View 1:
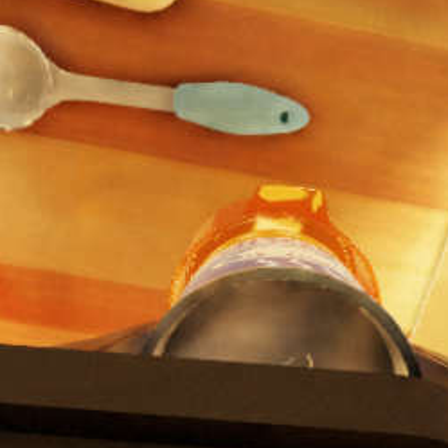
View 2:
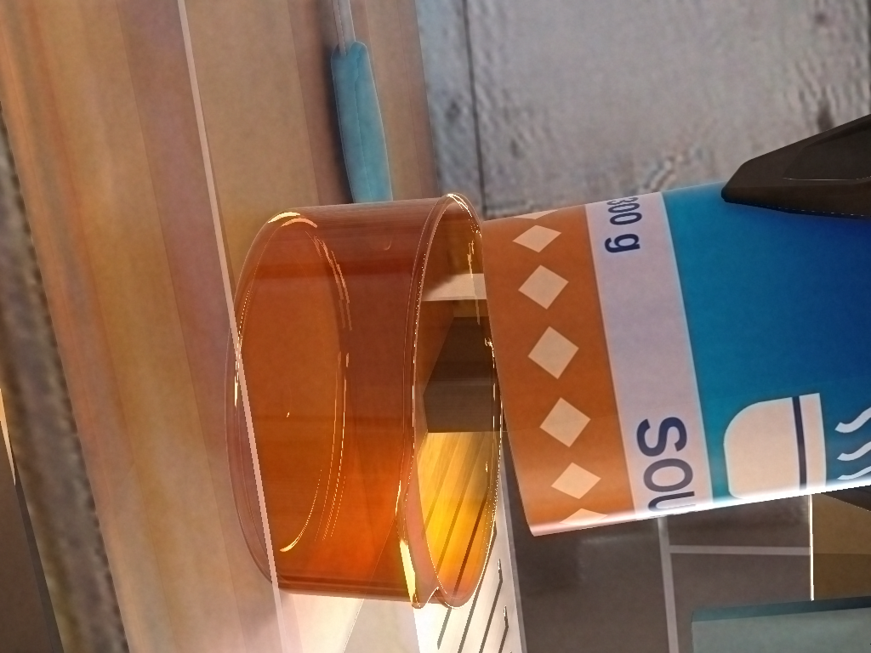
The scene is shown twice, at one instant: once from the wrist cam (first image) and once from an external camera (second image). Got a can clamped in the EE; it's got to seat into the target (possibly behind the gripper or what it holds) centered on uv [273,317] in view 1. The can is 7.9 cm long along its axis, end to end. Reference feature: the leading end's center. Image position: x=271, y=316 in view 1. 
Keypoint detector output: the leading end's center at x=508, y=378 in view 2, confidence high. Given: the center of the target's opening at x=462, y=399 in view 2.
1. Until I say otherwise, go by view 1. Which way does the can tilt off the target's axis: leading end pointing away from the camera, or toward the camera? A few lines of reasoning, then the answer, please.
If it were straight, the can would be seen about 28° from end-on
It's seen about 16° from end-on
Its tail end leans 28 - 16 = 12° toward the camera, so its leading end points away from the camera
Answer: away

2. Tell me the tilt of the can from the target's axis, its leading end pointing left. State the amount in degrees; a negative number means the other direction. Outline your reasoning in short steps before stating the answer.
Leading end at x=271, y=316
30 mm back along its center line: x=272, y=342
If it were straight, that would be at x=275, y=359
The difference has a component of 1.1 px left
At about 3.11 px/mm, that's 1.1 / 3.11 = 0.4 mm
Its tail end leans asin(0.4 / 30) = 1° that way, so its leading end points right
Answer: -1

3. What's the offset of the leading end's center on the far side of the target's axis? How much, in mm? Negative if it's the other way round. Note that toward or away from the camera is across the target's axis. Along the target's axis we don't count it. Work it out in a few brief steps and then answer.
View 1: leading end at x=271, y=316, target at x=273, y=317
View 2: leading end at x=508, y=378, target at x=462, y=399
Let g be the gap along the axis, d the offset away from view 1's camera, and s the offset to the right in view 1
s ≈ -0.6 mm
In view 1 it looks -0.7 mm out along the axis: 0.47 g + 0.88 d = -0.7
In view 2 it looks 9.4 mm out along the axis: 0.98 g - 0.15 d + 0.16 s = 9.4
Solving: g = 8.8 mm, d = -5.5 mm
Answer: -5.5
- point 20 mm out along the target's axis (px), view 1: x=275, y=343
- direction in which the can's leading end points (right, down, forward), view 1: [0.04, -0.27, 0.96]
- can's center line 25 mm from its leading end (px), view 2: x=629, y=358
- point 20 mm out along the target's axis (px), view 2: x=559, y=399
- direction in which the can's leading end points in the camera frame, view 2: [-0.98, 0.16, 0.09]
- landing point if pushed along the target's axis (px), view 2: x=465, y=378
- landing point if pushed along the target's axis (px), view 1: x=270, y=305

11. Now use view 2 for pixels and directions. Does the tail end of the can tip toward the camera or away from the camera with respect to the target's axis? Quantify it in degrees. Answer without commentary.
away, 8°

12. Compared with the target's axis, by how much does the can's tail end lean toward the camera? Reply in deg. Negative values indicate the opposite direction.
-8
